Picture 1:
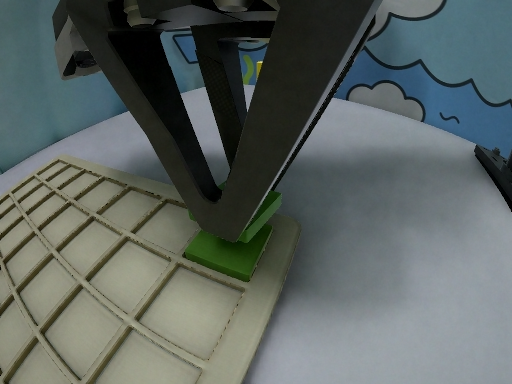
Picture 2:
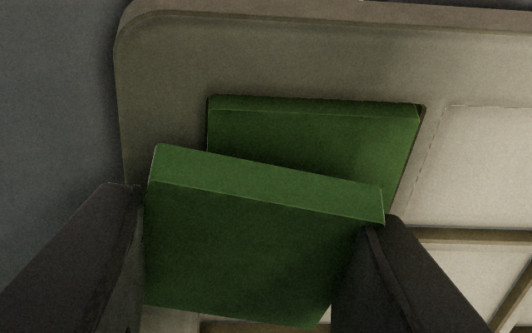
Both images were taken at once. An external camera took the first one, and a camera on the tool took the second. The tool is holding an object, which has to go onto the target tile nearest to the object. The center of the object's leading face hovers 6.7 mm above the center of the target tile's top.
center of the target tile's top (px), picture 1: (230, 238)
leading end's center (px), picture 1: (236, 212)
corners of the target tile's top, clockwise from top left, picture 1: (216, 209), (273, 225), (249, 275), (183, 250)
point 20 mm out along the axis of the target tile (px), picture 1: (227, 193)
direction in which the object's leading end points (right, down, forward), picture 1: [0.02, 0.86, 0.50]
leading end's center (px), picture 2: (246, 230)
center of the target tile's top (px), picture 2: (302, 188)
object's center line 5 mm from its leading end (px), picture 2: (244, 265)
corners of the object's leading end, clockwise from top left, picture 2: (156, 140), (382, 185), (312, 296), (133, 267)
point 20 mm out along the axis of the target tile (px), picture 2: (317, 325)
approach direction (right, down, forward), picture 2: [-0.04, -0.70, 0.71]
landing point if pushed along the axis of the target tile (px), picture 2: (245, 190)
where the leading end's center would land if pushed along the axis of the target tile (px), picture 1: (237, 225)
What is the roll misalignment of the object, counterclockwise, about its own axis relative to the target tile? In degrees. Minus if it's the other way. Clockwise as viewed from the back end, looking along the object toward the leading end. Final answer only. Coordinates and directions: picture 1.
-9.2
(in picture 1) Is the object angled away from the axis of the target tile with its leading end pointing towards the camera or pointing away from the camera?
towards
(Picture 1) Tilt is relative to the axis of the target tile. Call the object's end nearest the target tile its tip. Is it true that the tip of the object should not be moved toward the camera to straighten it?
Yes
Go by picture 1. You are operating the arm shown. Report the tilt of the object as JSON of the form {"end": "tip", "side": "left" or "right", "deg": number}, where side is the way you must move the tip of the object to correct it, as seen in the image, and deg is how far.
{"end": "tip", "side": "left", "deg": 1.6}
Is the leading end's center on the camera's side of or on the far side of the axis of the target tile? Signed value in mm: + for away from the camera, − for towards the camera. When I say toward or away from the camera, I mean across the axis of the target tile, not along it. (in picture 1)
6.8
